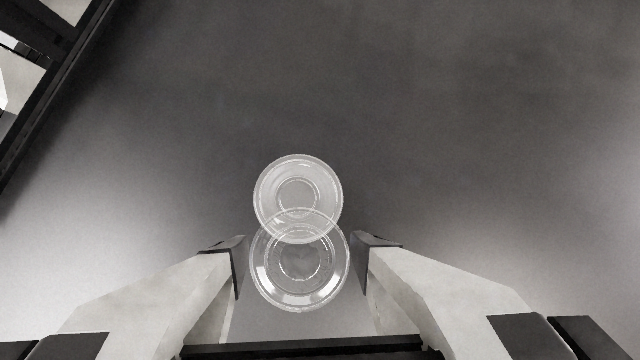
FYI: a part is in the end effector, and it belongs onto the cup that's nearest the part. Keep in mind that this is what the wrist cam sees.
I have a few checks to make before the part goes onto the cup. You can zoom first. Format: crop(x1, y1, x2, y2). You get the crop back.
crop(130, 50, 440, 360)
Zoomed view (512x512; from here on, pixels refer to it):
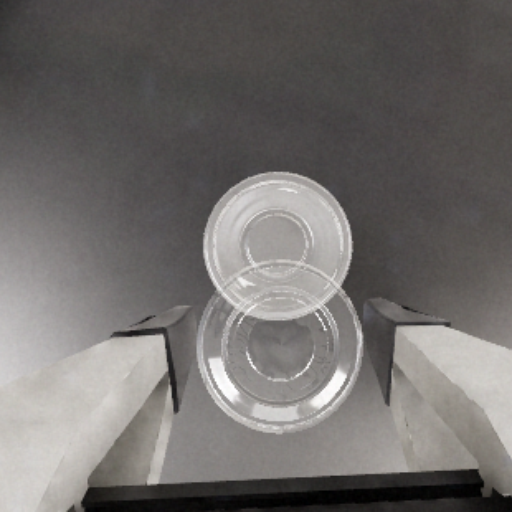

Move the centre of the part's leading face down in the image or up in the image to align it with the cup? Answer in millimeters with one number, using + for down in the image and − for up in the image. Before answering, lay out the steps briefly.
Leading end at (280, 344), cup at (278, 245)
Gap along the axis ≈ 4.5 mm
Pushed straight on, it lands at (280, 341)
Its miss has a component of 95.5 px down in the image
Scale that way ≈ 3.42 px/mm
Offset = 95.5 / 3.42 = 27.9 mm
Final answer: -27.9

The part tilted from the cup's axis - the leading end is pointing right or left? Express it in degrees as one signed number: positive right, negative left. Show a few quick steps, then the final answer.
Leading end at (280, 344)
10 mm back along its center line: (280, 345)
If it were straight, that would be at (281, 350)
The difference has a component of 0.8 px left
At about 3.74 px/mm, that's 0.8 / 3.74 = 0.2 mm
Its back end leans asin(0.2 / 10) = 1° that way, so its leading end points right
Final answer: +1

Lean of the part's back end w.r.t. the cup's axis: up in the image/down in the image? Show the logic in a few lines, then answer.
Leading end at (280, 344)
10 mm back along its center line: (280, 345)
If it were straight, that would be at (281, 350)
The difference has a component of 5.4 px up in the image
At about 3.77 px/mm, that's 5.4 / 3.77 = 1.4 mm
Its back end leans asin(1.4 / 10) = 8° that way, so its leading end points down in the image
Final answer: up
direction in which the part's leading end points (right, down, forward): [-0.06, 0.18, 0.98]
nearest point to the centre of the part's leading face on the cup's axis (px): (278, 246)
